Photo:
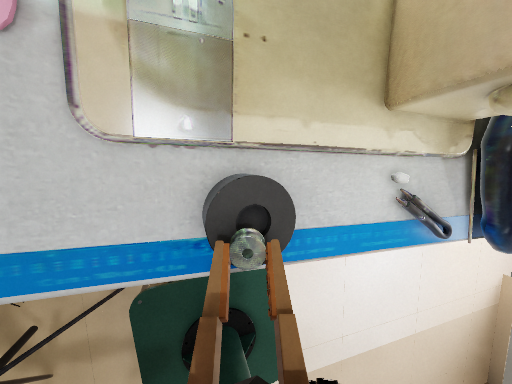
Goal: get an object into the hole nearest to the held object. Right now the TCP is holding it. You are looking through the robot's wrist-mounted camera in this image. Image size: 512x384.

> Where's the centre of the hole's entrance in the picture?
x=253, y=222

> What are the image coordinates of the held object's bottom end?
x=247, y=243

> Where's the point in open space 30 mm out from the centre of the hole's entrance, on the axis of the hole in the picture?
x=270, y=237

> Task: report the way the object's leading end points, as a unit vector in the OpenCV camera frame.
[-0.04, -0.25, 0.97]

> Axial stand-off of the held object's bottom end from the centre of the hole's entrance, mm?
17.6 mm

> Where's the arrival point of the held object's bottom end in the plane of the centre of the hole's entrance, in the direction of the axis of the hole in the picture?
x=240, y=234

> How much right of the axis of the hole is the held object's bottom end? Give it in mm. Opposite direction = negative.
-9.3

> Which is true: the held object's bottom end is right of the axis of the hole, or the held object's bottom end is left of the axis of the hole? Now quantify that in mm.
left, 9.3 mm

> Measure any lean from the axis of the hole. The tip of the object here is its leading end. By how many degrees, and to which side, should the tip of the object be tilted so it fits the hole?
16° to the left

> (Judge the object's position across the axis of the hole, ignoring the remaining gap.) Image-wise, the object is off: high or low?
Low

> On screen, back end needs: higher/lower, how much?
Higher, 7°

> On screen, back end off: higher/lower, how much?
Lower, 7°
